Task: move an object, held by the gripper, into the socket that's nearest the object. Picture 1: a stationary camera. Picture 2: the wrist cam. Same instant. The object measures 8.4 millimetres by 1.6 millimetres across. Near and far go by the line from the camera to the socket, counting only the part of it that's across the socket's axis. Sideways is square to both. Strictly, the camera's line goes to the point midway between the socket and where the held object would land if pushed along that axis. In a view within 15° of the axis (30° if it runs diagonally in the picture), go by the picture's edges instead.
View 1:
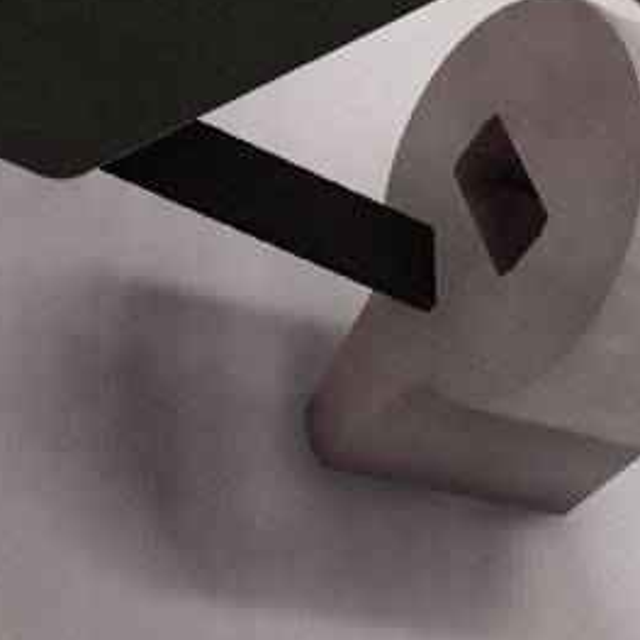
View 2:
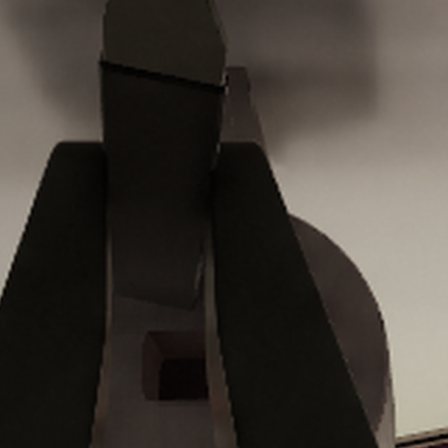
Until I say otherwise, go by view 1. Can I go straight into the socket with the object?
No. Swing the object's rear end 8 deg down in the image and 6 deg towards the camera, pivoting on its leading end. Twist it 12 deg counterclockwise, as seen from its rear end. Shift the object 0.0076 m up in the image. Then guide it straight in.
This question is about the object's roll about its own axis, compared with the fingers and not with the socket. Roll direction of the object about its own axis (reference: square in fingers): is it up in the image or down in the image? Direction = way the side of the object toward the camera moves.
Down
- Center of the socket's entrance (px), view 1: (498, 193)
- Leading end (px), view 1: (432, 270)
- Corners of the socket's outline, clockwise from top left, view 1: (495, 109), (551, 221), (501, 282), (451, 168)
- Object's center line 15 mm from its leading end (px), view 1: (277, 200)
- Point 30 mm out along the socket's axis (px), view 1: (187, 98)
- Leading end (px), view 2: (154, 296)
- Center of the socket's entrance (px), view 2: (211, 364)
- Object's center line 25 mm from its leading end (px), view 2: (157, 223)
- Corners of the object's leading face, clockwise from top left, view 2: (114, 279), (197, 297), (194, 312), (110, 295)
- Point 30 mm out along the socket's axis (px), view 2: (165, 274)
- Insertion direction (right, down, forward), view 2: [0.10, 0.34, 0.93]
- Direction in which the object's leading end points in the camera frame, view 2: [-0.07, 0.30, 0.95]
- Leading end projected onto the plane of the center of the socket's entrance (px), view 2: (161, 310)
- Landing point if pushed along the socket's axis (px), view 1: (479, 283)
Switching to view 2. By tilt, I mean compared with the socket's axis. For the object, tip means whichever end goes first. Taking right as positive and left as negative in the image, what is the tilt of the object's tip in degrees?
-7°
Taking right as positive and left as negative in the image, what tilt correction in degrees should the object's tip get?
7°
